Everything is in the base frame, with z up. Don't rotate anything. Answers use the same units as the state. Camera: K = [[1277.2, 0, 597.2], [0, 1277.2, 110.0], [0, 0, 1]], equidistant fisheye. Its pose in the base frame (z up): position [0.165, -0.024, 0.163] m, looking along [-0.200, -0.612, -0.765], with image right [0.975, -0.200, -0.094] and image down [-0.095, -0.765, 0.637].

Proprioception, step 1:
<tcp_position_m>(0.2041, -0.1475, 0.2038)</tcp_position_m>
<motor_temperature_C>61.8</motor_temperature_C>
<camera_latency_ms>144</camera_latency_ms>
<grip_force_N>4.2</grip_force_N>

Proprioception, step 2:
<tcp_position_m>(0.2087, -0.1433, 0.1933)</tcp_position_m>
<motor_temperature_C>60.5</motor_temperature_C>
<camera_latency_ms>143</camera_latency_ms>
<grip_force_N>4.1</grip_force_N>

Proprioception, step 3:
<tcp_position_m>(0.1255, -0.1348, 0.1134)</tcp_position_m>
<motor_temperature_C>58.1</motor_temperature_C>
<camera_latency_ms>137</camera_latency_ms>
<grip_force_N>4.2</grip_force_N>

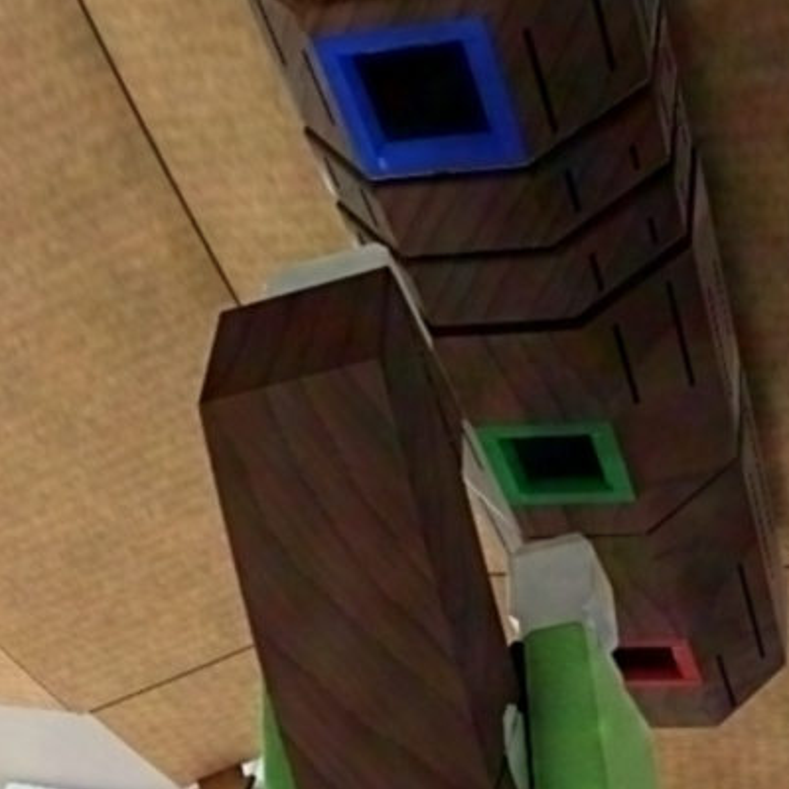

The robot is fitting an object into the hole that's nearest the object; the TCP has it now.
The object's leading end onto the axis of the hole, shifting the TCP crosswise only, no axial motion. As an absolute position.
(0.1223, -0.1379, 0.1134)
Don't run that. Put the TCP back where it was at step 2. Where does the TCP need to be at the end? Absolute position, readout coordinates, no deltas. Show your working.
Now at (0.1255, -0.1348, 0.1134)
Move by (0.0832, -0.0085, 0.0799)
x: 0.1255 + 0.0832 = 0.2087
y: -0.1348 - 0.0085 = -0.1433
z: 0.1134 + 0.0799 = 0.1933
Answer: (0.2087, -0.1433, 0.1933)
